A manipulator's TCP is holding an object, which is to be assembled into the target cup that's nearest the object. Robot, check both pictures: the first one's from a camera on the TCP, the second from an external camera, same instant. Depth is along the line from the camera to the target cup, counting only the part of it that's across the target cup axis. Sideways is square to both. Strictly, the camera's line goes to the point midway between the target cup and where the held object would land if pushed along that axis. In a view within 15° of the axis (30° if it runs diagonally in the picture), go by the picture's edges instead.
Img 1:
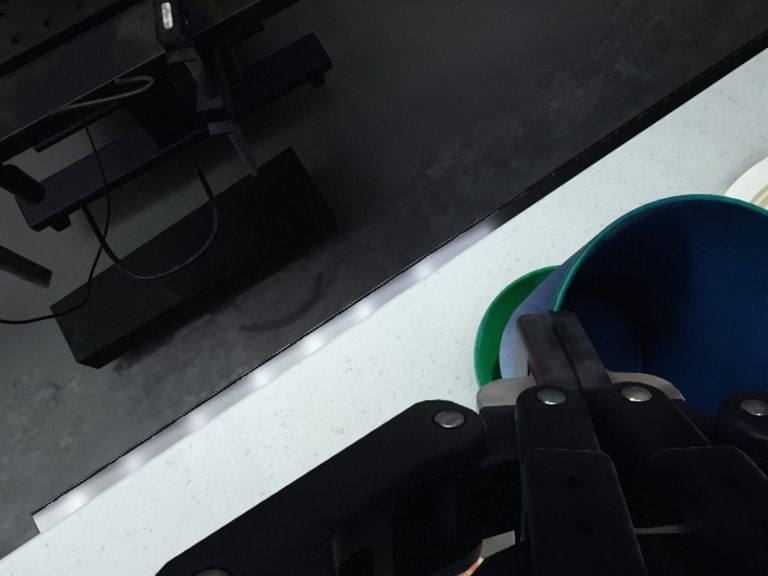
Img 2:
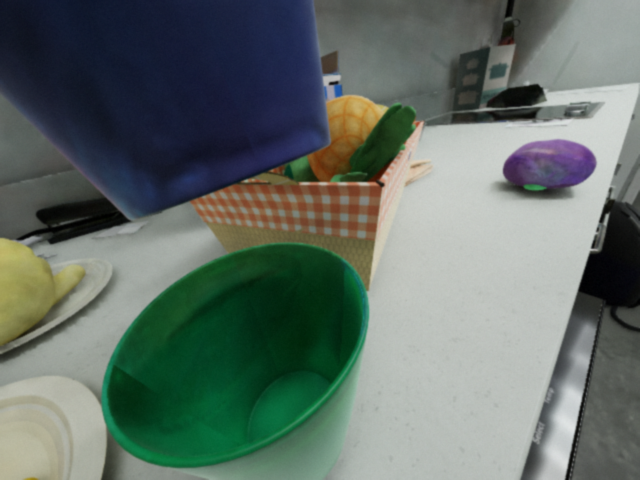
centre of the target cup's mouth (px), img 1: (573, 359)
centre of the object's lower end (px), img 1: (571, 357)
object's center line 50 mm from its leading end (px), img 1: (641, 360)
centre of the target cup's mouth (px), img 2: (246, 305)
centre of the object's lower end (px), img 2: (239, 179)
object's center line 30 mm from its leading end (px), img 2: (176, 45)
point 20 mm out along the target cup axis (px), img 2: (225, 255)
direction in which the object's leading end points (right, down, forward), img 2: [0.33, 0.87, 0.36]
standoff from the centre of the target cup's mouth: 39 mm
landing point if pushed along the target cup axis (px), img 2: (275, 289)
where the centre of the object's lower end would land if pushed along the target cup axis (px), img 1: (550, 372)

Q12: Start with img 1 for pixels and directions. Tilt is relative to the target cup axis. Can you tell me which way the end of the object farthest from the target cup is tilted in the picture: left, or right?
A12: Right

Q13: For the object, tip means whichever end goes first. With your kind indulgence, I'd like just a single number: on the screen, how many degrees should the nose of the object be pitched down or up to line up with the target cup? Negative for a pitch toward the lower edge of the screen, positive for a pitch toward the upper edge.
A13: -8.9°

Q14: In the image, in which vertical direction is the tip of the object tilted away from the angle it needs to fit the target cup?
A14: Up

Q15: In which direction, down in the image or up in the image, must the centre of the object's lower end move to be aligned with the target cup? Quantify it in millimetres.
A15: up, 5 mm

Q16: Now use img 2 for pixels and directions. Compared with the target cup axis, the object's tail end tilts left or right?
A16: left

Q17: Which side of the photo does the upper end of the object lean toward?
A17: The left.
